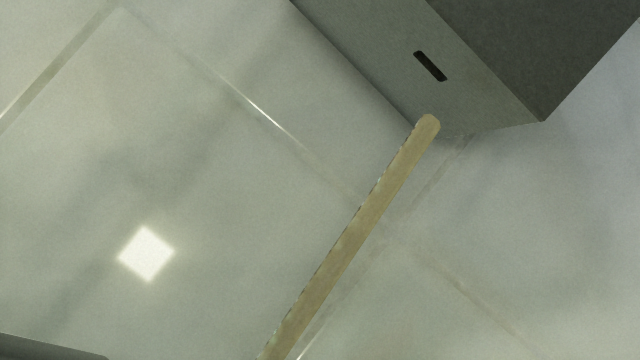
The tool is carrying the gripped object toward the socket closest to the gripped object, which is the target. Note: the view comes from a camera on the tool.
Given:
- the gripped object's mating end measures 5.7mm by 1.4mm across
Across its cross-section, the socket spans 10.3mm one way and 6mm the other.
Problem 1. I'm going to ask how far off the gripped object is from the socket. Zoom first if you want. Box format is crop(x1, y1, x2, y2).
crop(370, 10, 590, 230)
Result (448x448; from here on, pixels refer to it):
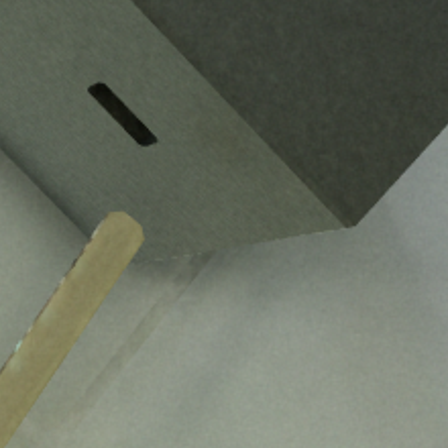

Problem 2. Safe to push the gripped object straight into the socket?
Not yet. Swing the gripped object's back end 8° to the left, pivoting on its leading end. Turn it 5° anticlockwise, as seen from its back end. Move the gripped object 9.4 mm to the left. Then slide it straight in.

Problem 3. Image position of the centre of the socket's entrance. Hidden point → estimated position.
[122, 114]

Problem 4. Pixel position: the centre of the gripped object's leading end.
[130, 219]

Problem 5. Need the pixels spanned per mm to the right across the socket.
8.2

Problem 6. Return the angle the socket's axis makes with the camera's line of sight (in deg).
70°

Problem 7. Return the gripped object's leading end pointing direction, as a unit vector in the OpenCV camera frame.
[0.57, -0.81, 0.14]

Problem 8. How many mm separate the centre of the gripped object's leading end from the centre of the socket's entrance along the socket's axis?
9.1 mm

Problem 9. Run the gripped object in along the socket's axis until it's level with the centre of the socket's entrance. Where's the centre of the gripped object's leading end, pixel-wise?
[180, 165]
